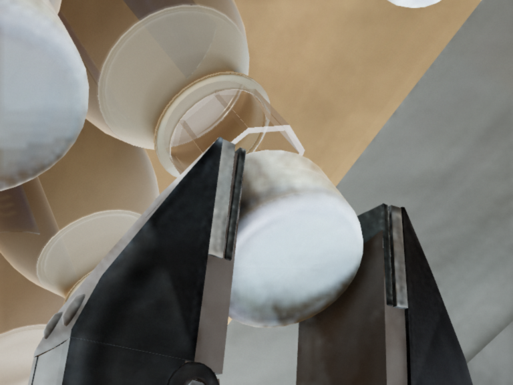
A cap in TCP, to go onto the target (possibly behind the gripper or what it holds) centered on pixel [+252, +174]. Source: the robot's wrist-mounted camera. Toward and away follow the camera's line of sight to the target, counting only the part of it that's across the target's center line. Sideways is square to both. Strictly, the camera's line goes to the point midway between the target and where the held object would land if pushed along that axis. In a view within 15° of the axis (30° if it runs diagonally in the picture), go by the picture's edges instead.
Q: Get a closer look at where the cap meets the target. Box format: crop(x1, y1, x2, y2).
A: crop(140, 80, 390, 330)
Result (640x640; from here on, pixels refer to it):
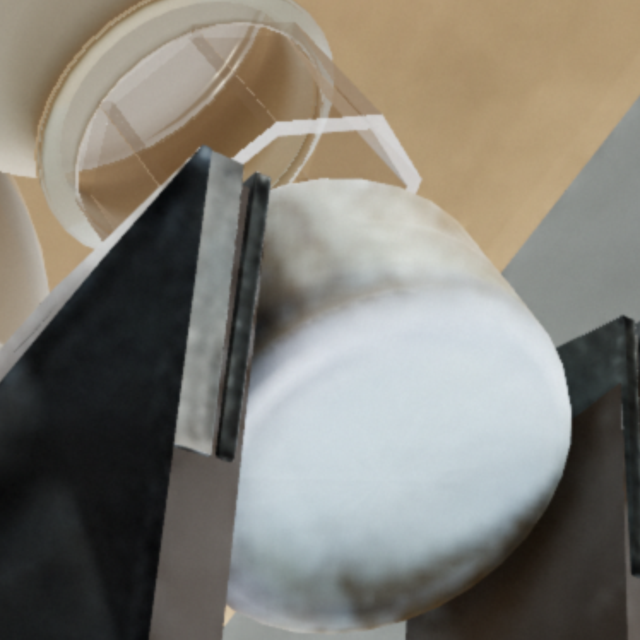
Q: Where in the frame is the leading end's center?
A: (312, 352)
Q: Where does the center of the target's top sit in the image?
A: (287, 240)
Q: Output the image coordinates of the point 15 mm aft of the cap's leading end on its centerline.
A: (369, 455)
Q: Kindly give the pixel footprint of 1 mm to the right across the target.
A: 11.7
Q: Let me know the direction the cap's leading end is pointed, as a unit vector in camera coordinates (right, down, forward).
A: [-0.27, -0.47, 0.84]
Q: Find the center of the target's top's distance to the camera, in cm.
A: 11.6 cm
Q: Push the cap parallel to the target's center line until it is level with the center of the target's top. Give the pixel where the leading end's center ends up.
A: (265, 288)
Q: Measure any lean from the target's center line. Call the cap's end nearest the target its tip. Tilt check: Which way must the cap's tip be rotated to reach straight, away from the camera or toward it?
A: The tip must be rotated 21° toward the camera.
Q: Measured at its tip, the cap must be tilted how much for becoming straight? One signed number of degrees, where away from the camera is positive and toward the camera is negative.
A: -21°
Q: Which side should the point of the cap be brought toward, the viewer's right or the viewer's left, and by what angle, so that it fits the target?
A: The viewer's left, 4°
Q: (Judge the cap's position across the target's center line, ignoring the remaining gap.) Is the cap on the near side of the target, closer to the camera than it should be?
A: No
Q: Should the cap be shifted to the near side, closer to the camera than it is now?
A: Yes
